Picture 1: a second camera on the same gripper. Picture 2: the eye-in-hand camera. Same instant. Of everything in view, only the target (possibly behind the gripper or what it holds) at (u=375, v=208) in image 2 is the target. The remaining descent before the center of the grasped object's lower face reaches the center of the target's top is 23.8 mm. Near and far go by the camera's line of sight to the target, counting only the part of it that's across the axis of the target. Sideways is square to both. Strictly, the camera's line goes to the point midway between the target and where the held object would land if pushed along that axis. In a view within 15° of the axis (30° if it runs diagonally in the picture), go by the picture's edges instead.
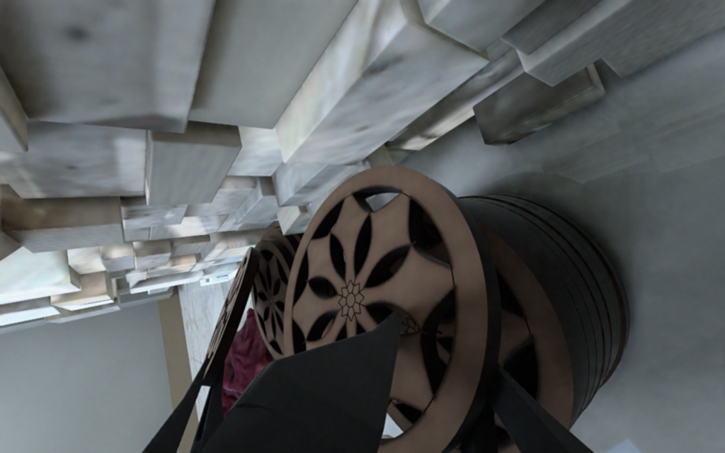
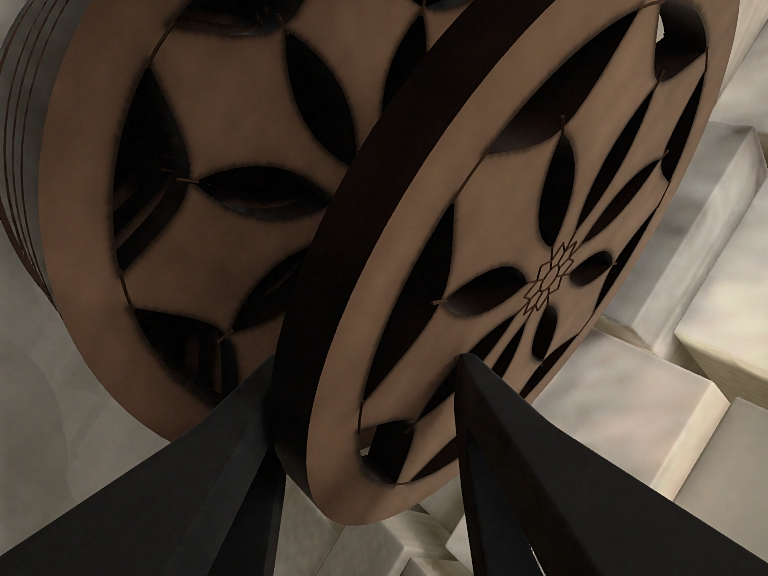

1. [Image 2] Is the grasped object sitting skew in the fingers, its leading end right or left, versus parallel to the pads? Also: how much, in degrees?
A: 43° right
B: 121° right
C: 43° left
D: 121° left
C

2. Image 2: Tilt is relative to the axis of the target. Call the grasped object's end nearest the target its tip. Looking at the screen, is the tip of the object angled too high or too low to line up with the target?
Too high

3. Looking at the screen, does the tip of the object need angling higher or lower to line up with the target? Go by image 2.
Lower

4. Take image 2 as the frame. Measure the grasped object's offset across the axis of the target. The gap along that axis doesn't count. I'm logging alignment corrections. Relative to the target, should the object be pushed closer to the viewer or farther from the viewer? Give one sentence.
It should be pushed closer to the viewer.

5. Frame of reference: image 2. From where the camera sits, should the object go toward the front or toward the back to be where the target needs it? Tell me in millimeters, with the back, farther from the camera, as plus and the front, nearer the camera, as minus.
-23.4 mm

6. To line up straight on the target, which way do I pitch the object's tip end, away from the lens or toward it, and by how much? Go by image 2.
Away from the lens, 16°

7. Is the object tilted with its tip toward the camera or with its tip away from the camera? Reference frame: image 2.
It's tilted 16° with its tip toward the camera.
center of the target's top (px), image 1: [418, 331]
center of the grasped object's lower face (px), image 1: [365, 301]
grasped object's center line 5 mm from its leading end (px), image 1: [358, 300]
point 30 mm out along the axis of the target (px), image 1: [376, 352]
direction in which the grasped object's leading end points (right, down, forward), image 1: [0.75, 0.23, 0.62]
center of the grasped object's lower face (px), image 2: [514, 256]
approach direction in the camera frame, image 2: [-0.59, -0.34, 0.73]
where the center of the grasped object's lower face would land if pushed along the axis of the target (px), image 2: [444, 228]
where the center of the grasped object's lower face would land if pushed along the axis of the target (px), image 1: [398, 290]

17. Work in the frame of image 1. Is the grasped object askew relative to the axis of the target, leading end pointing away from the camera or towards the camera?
away

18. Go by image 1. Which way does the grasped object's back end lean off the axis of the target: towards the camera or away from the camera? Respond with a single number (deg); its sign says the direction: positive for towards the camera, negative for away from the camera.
9
